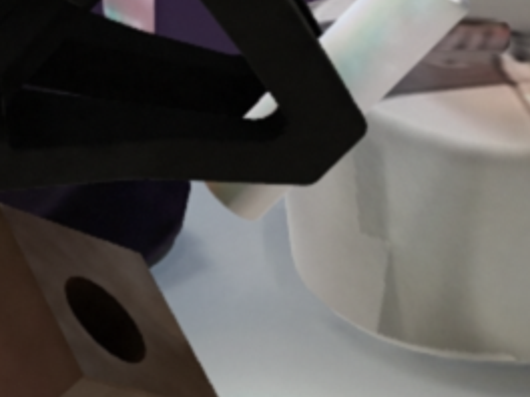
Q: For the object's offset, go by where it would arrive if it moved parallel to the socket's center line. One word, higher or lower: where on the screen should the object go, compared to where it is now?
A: lower

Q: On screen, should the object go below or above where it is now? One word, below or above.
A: below

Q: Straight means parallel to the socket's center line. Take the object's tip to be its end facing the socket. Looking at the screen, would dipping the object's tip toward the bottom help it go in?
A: No

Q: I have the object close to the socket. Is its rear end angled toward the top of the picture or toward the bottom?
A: Top

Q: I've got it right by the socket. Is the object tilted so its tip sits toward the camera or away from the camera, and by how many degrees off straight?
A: Tip away from the camera, 4°

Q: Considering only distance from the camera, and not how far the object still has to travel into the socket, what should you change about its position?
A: Move it closer to the camera

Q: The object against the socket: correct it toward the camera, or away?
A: toward the camera

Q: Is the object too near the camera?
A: No
